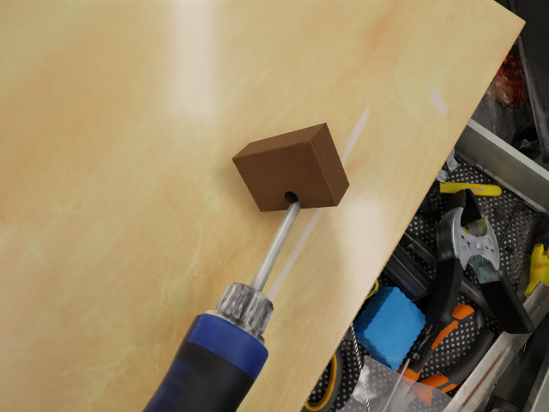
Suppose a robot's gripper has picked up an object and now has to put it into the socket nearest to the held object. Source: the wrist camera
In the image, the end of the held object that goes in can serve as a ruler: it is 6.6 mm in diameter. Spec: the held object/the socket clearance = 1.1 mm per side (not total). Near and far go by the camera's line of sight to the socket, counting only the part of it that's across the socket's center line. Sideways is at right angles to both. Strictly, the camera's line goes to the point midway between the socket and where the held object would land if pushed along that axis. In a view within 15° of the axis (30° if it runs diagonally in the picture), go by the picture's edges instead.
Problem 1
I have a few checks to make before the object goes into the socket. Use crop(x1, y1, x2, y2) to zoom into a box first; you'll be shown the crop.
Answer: crop(240, 180, 340, 280)
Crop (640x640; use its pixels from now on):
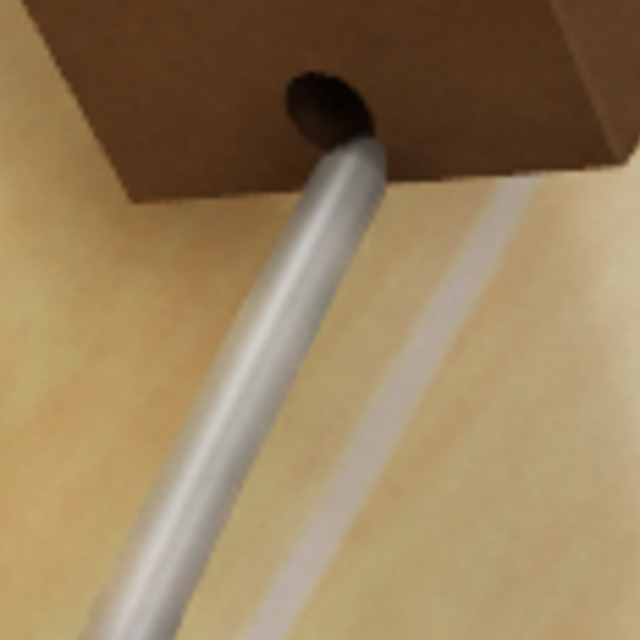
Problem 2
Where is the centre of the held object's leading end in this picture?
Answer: [368, 147]
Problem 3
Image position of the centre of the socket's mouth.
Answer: [329, 113]
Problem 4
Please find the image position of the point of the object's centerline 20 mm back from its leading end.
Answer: [275, 323]
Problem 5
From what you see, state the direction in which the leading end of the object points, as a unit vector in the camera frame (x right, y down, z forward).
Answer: [0.42, -0.72, 0.55]
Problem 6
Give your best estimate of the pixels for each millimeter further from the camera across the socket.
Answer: 7.9
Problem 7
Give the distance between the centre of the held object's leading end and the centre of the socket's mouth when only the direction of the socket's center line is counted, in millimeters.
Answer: 0.9 mm
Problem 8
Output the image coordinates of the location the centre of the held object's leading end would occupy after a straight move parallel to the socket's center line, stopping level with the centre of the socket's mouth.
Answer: [372, 141]
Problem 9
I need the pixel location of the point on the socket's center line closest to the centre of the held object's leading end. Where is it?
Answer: [324, 119]
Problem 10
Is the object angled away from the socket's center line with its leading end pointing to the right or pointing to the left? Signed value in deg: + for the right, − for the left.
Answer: -6.5
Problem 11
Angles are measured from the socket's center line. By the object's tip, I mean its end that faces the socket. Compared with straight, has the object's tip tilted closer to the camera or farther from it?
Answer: Closer to the camera.
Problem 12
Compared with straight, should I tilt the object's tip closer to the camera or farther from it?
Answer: Farther from the camera.
